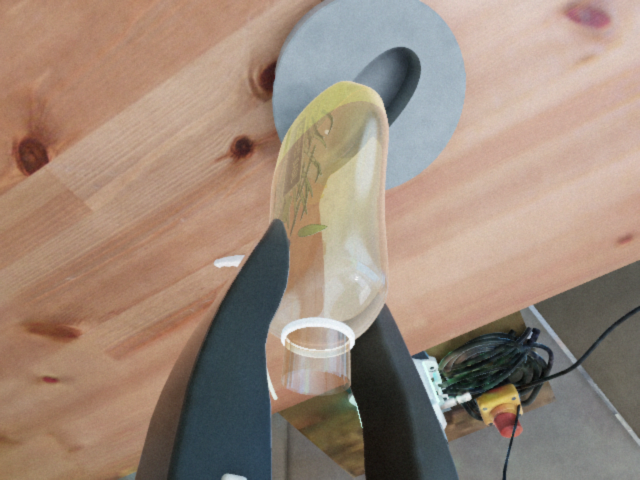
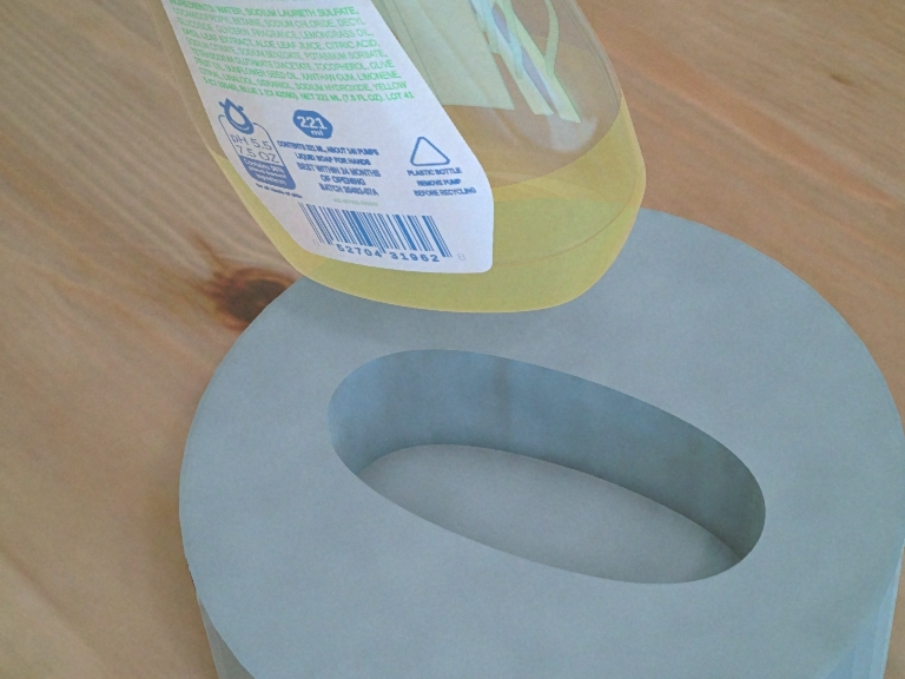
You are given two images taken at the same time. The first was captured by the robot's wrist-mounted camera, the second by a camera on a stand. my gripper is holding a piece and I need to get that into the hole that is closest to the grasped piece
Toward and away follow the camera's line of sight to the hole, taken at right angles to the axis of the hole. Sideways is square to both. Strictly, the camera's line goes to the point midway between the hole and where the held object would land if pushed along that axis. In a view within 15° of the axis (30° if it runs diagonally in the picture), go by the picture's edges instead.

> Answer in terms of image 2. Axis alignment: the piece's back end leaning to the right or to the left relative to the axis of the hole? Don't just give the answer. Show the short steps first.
Leading end at [460, 230]
30 mm back along its center line: [397, 99]
If it were straight, that would be at [448, 100]
The difference has a component of 51.1 px to the left
At about 6.39 px/mm, that's 51.1 / 6.39 = 8.0 mm
Its back end leans asin(8.0 / 30) = 15° that way, so its leading end points to the right
Answer: Left
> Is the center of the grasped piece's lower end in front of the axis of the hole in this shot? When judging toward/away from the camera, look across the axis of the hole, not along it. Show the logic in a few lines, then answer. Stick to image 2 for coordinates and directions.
Image 2: leading end at [460, 230], hole at [540, 461]
Image 1: leading end at [327, 129], hole at [370, 106]
Let g be the gap along the axis, d the offset away from image 2's camera, and s the offset to the right in image 2
s ≈ -10.5 mm
In image 2 it looks 38.8 mm out along the axis: 0.6 g + 0.8 d + 0.02 s = 38.8
In image 1 it looks -5.9 mm out along the axis: 0.32 g - 0.74 d - 0.6 s = -5.9
Solving: g = 27.3 mm, d = 28.3 mm
Answer: No
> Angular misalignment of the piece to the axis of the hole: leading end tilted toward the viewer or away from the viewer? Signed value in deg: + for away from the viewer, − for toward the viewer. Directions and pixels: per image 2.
-5
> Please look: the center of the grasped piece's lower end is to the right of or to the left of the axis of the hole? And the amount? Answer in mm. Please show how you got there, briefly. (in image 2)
Leading end at [460, 230], hole at [540, 461]
Gap along the axis ≈ 27.4 mm
Pushed straight in, it lands at [469, 336]
Its miss has a component of 61.2 px to the left
Scale that way ≈ 5.84 px/mm
Offset = 61.2 / 5.84 = 10.5 mm
Answer: Left, 10.5 mm
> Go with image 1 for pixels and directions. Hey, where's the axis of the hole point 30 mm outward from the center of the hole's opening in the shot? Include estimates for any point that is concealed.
[380, 120]
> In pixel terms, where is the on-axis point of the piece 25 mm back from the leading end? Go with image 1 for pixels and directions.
[325, 155]
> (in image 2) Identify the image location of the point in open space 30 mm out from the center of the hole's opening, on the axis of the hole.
[534, 346]
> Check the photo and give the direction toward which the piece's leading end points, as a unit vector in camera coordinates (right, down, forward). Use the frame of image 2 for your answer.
[0.33, 0.66, 0.68]
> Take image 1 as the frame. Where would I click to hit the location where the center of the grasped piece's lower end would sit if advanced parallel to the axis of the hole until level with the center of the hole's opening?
[322, 116]
